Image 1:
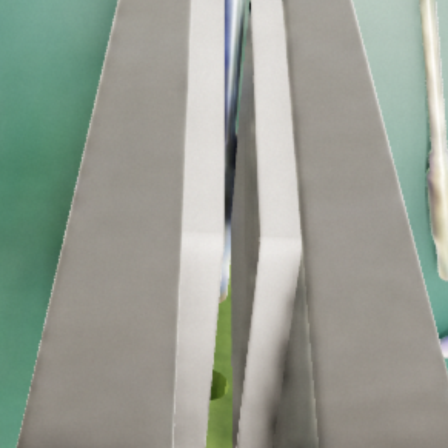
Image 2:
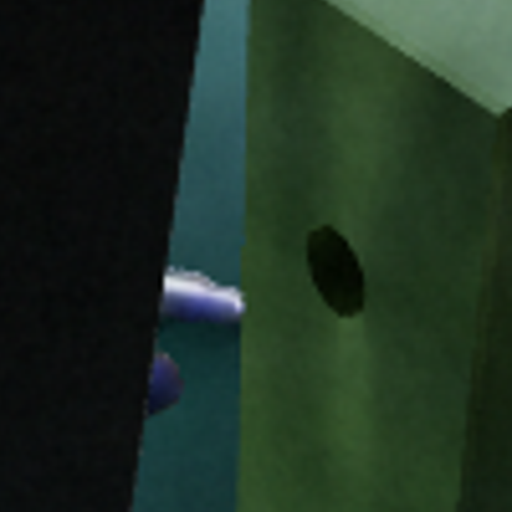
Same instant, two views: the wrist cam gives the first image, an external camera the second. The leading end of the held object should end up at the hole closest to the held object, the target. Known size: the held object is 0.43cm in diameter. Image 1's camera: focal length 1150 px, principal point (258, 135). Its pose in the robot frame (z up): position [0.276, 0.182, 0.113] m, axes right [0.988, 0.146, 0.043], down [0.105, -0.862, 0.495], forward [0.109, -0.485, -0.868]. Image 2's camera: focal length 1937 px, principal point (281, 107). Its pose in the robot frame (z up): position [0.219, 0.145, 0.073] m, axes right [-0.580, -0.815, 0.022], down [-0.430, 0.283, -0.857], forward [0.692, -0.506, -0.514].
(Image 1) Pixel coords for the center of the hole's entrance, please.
(206, 384)
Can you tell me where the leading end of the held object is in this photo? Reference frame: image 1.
(213, 297)
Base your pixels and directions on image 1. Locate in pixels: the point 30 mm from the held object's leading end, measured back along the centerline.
(229, 64)
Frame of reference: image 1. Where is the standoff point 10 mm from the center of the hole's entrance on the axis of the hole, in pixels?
(216, 317)
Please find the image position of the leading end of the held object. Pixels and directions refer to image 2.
(168, 375)
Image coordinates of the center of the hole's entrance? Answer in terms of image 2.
(335, 271)
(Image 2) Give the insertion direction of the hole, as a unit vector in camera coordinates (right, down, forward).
[0.81, -0.28, 0.51]
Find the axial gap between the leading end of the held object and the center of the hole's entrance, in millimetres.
11.2 mm
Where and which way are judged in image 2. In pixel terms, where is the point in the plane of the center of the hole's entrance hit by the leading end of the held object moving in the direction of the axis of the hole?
(340, 304)
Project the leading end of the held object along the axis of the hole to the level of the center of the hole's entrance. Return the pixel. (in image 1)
(201, 372)
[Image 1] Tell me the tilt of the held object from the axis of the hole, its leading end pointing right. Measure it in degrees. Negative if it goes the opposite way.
4
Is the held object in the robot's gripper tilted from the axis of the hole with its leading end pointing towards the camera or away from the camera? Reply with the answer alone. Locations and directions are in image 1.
away
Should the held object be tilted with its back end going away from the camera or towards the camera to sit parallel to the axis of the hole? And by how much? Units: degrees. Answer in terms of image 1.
away, 3°
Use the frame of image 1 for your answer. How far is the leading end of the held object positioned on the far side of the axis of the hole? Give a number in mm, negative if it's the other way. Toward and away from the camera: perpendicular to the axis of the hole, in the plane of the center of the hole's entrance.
1.8
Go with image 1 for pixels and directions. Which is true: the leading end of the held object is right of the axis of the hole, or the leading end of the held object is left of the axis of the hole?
left
